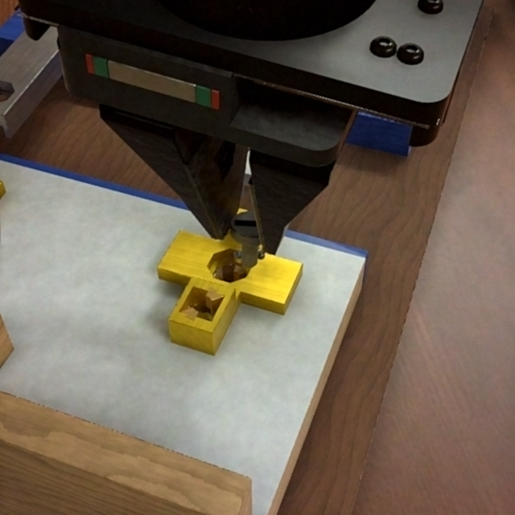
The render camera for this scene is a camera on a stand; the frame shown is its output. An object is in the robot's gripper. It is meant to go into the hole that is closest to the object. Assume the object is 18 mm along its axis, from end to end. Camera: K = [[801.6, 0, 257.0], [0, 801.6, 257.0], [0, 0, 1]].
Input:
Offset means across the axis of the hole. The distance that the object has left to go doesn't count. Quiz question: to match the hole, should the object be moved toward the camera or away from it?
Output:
Away from it
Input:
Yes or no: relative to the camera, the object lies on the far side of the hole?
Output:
No
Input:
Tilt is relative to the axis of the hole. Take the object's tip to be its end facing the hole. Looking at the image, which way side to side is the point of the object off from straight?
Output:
Left
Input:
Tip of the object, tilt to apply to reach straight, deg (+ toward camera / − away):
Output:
-8°
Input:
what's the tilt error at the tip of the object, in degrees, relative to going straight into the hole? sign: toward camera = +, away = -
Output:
+8°
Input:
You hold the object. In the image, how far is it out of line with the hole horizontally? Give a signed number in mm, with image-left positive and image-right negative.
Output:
-6.7 mm
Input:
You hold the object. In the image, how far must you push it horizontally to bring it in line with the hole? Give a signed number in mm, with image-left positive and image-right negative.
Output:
+6.7 mm
